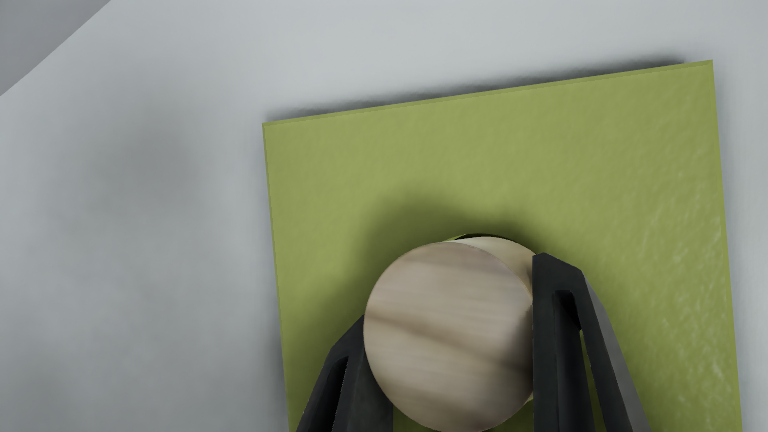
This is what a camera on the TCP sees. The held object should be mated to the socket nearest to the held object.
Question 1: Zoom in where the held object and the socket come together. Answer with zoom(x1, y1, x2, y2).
zoom(350, 92, 690, 432)
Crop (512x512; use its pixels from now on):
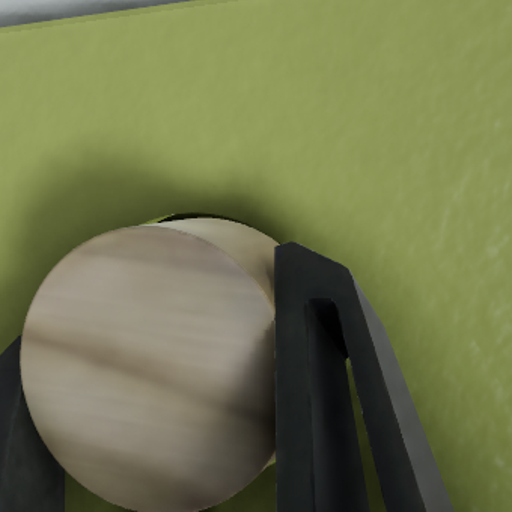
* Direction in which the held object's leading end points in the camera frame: [0.43, -0.02, 0.90]
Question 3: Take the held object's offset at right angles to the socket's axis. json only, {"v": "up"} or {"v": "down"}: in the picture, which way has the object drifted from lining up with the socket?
{"v": "up"}
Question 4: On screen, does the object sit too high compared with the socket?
Yes
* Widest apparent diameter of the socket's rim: 273 px
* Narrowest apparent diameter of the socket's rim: 256 px
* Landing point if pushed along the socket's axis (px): (222, 329)
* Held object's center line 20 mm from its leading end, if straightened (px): (166, 374)
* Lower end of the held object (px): (207, 341)
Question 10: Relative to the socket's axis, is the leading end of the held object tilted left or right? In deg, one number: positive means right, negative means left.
+5
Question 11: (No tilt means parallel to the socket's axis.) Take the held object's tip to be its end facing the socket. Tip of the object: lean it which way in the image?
Left
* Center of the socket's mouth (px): (196, 346)
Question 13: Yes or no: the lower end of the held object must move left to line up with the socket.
Yes
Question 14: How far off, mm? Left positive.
-3.6 mm
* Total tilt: 5°
